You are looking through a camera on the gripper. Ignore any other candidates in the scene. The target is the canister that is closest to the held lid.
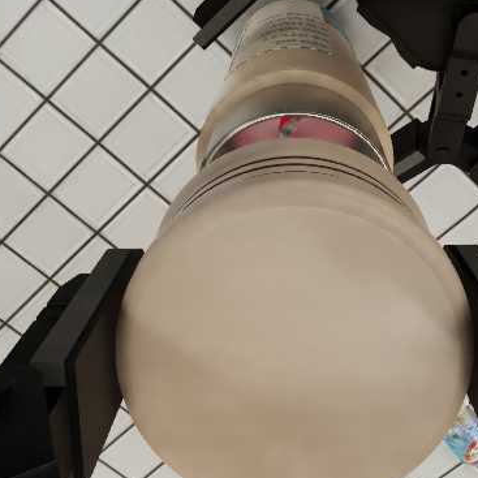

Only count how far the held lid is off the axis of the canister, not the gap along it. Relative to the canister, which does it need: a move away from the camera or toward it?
toward
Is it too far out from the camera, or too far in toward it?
Too far out from the camera, 0.7 mm.
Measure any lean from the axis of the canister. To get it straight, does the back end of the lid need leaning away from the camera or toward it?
Away from the camera
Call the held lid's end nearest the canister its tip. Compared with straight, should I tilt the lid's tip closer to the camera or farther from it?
Closer to the camera.
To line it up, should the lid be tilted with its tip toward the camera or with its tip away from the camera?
Tilt it 8° with its tip toward the camera.
